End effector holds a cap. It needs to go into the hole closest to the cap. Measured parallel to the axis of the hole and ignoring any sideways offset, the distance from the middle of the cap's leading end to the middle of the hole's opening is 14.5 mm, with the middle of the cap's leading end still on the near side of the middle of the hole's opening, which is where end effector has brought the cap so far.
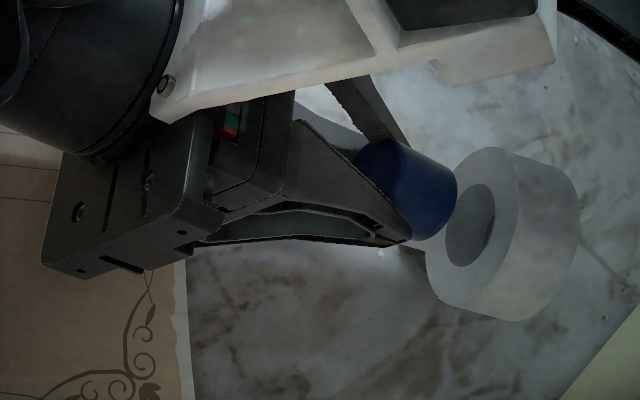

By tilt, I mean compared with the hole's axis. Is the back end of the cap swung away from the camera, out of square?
No

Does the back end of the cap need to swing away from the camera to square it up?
Yes

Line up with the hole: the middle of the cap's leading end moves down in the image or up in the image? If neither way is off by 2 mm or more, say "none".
Down

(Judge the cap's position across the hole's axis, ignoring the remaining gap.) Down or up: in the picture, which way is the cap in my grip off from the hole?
up

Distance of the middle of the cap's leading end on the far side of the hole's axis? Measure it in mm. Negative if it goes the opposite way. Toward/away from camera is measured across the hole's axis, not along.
+4.8

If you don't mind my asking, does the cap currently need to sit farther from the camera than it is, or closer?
closer

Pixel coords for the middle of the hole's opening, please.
[469, 225]

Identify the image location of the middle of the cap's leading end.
[427, 202]

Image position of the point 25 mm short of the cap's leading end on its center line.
[371, 175]

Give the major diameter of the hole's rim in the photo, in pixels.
86 px

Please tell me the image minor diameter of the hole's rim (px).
45 px

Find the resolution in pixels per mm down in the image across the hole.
3.1

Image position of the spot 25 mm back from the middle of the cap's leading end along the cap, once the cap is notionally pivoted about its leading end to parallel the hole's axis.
[358, 181]
